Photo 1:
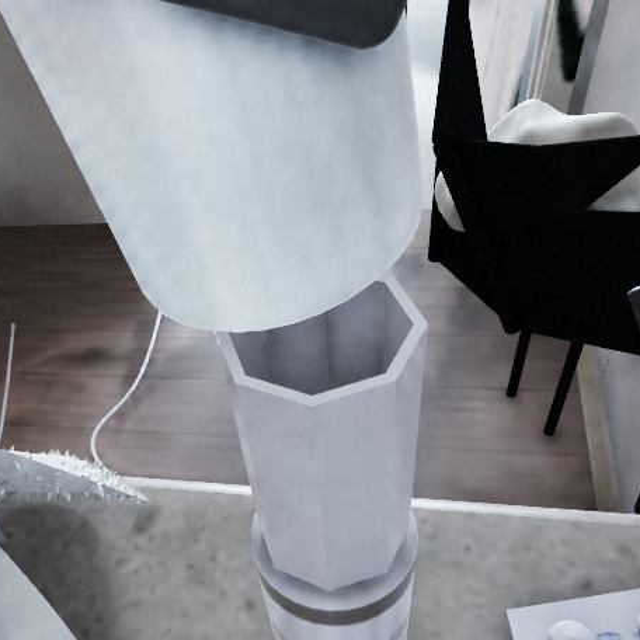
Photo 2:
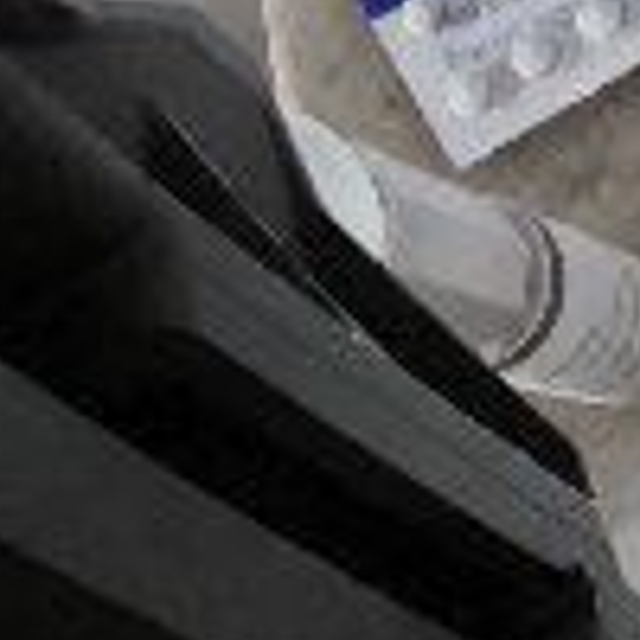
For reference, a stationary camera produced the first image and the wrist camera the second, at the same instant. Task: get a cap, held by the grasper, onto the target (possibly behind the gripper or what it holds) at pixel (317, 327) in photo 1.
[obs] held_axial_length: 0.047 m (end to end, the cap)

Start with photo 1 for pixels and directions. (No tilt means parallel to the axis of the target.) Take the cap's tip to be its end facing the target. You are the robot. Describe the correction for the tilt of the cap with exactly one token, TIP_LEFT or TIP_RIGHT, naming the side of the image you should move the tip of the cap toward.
TIP_LEFT
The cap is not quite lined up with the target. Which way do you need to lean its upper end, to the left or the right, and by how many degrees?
To the right, 9°
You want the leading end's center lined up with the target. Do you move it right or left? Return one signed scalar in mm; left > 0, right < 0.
-3.6
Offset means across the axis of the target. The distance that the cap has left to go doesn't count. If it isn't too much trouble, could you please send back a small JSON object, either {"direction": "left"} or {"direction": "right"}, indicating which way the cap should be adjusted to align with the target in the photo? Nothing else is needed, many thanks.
{"direction": "right"}
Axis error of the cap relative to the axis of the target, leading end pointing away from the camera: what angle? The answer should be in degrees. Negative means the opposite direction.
-1
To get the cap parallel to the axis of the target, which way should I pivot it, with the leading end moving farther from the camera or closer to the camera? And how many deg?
farther, 1°
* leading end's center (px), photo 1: [277, 243]
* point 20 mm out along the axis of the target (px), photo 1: [306, 168]
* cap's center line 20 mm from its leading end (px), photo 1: [217, 43]
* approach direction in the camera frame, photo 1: [0.17, 0.62, 0.77]
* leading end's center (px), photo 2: [273, 234]
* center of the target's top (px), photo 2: [311, 226]
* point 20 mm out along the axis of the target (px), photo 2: [230, 196]
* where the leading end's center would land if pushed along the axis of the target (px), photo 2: [321, 251]
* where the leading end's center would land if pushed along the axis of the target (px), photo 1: [287, 330]
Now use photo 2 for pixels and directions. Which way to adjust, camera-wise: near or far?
Far.
